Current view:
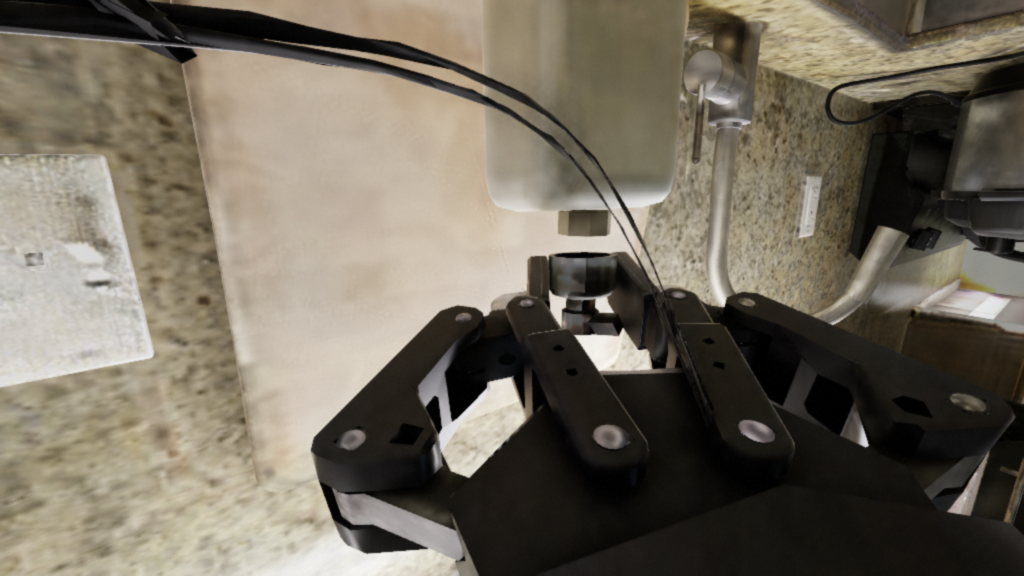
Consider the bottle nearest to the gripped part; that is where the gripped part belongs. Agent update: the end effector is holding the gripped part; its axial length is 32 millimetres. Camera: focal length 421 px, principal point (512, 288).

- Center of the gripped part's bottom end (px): (582, 253)
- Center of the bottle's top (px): (583, 233)
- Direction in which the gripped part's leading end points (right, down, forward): [0.00, -0.98, -0.20]
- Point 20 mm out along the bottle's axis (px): (582, 285)
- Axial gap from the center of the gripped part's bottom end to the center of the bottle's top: 7 mm
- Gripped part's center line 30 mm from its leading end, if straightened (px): (579, 329)
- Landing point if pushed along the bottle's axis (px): (582, 234)
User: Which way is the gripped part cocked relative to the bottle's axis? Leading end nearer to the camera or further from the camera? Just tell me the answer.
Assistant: Further
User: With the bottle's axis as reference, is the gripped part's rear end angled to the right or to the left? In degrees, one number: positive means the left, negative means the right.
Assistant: 0
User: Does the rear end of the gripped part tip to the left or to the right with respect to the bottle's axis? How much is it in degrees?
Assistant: 0 degrees
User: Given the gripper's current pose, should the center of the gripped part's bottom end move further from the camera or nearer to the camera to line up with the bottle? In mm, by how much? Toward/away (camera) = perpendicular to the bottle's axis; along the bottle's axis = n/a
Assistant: Can't tell exactly from this view: somewhere between 10 mm nearer and 6 mm further. I'd look again from closer, or from another side.
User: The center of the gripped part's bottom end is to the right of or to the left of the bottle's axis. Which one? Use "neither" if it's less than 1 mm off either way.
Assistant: neither
